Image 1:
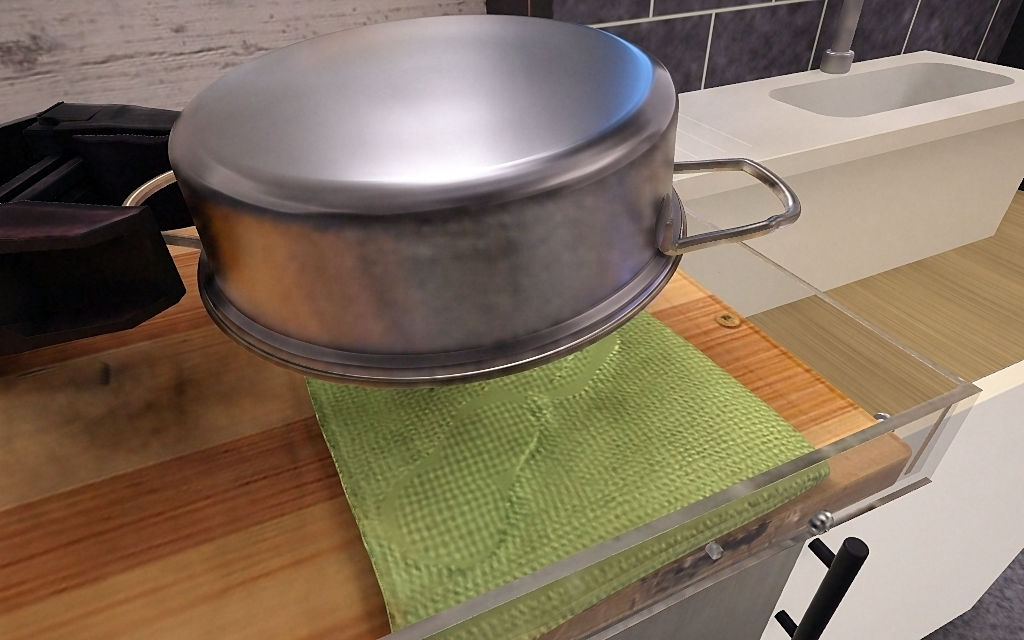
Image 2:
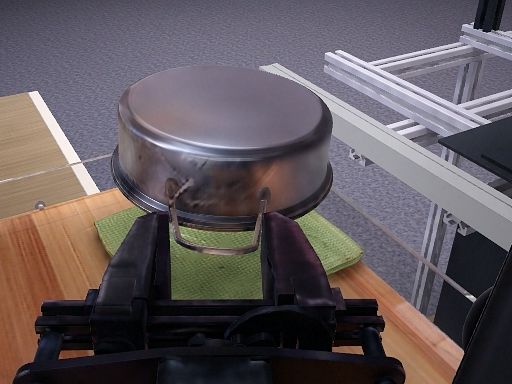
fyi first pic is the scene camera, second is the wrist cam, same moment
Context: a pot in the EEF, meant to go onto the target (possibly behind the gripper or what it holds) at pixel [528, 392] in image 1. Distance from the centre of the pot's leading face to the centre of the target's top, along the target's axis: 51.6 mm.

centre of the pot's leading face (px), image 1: (445, 218)
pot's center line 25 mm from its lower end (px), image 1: (427, 102)
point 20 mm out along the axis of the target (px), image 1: (526, 333)
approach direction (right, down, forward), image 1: [0.04, 0.80, 0.60]
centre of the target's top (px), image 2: (223, 233)
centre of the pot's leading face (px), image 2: (222, 163)
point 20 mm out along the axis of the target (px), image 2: (222, 201)
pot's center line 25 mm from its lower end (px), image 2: (226, 111)
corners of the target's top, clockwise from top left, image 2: (86, 219), (254, 162), (371, 248), (177, 344)
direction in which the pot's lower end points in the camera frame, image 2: [-0.09, 0.83, 0.55]
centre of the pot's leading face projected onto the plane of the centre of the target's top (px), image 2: (226, 254)
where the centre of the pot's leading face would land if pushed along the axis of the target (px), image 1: (465, 394)
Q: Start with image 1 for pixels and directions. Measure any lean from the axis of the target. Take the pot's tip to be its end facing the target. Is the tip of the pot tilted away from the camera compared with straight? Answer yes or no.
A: yes
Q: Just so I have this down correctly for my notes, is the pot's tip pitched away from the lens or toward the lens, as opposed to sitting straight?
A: Away
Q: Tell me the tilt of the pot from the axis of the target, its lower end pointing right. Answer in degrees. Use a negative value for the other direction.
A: 1.4
